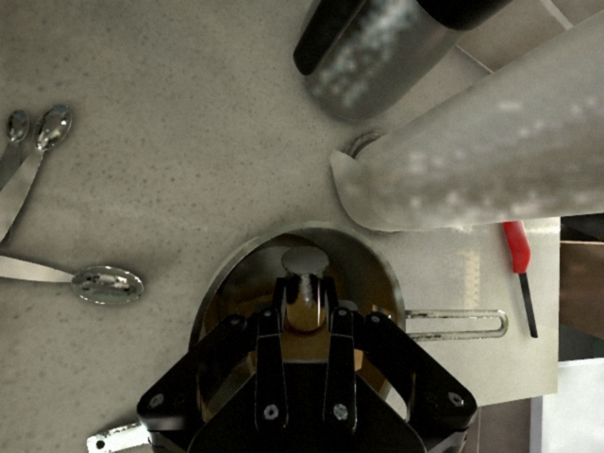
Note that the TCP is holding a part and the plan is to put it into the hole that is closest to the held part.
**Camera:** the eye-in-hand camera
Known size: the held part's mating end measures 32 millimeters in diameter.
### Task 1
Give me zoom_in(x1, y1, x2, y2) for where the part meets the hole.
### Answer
zoom_in(240, 240, 370, 370)
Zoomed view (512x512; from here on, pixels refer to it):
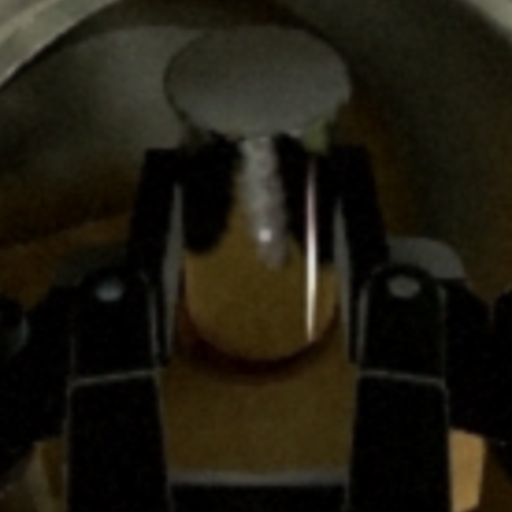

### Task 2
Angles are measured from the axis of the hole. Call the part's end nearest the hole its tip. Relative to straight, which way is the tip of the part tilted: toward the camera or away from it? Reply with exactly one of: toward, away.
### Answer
away

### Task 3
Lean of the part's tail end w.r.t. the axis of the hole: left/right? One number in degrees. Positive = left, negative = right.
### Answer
0
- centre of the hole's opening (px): (251, 312)
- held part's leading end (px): (261, 298)
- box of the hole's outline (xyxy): [177, 257, 327, 375]
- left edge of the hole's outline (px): (176, 314)
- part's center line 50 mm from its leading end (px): (257, 117)
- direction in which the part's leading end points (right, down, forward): [0.02, 0.88, 0.47]
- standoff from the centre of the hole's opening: 3.5 mm
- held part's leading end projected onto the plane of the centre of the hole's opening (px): (261, 310)
